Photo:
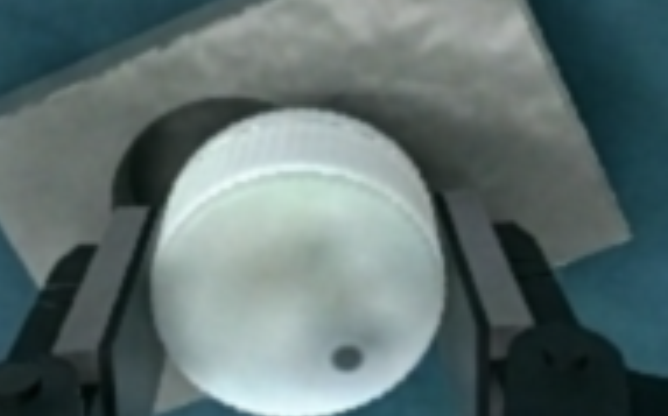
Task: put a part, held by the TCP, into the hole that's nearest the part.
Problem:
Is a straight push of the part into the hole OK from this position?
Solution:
Not yet. Tilt the part's rear end 5.8 degrees left, pivoting on its leading end. Move the part 10 mm left and 4 mm farther from the camera. Then push it straight in.
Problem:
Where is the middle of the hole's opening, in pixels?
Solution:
[238, 215]
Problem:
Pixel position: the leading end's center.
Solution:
[300, 227]
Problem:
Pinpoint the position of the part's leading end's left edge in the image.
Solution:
[167, 201]
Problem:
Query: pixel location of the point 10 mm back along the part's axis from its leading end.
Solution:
[299, 267]
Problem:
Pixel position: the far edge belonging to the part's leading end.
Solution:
[270, 336]
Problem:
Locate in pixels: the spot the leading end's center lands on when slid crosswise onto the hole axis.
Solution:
[231, 236]
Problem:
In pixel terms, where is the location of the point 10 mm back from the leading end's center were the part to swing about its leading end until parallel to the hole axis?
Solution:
[292, 266]
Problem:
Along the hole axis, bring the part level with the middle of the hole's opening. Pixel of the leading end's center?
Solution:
[304, 206]
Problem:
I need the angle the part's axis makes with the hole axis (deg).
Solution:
5.8
